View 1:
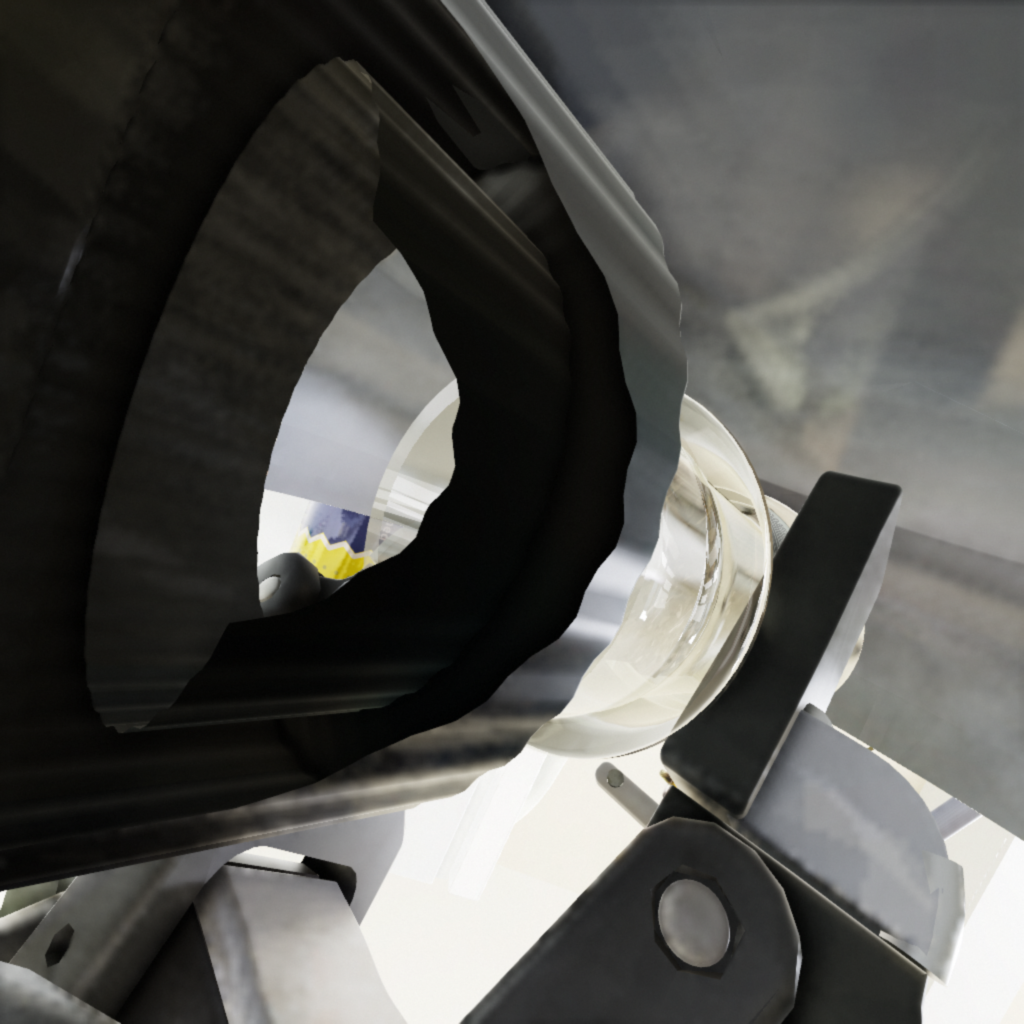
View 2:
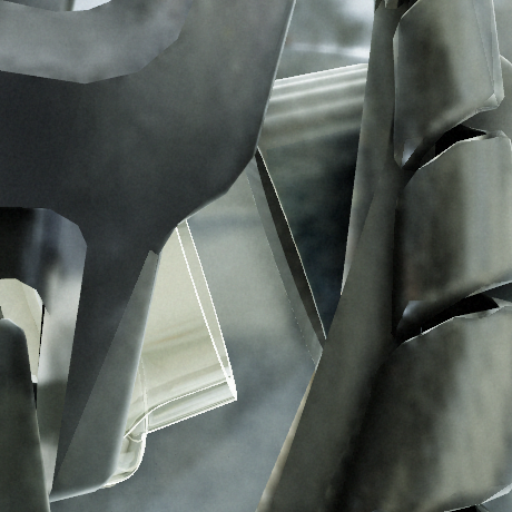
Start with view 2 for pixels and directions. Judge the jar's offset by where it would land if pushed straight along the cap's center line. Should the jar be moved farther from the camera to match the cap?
Yes
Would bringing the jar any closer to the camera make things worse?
Yes
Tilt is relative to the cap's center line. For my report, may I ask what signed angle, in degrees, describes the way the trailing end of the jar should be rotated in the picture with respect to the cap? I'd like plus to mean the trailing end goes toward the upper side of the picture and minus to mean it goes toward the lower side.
-2°
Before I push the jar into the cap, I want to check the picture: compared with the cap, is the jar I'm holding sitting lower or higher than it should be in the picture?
higher
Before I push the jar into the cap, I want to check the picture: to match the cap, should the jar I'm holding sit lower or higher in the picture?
lower
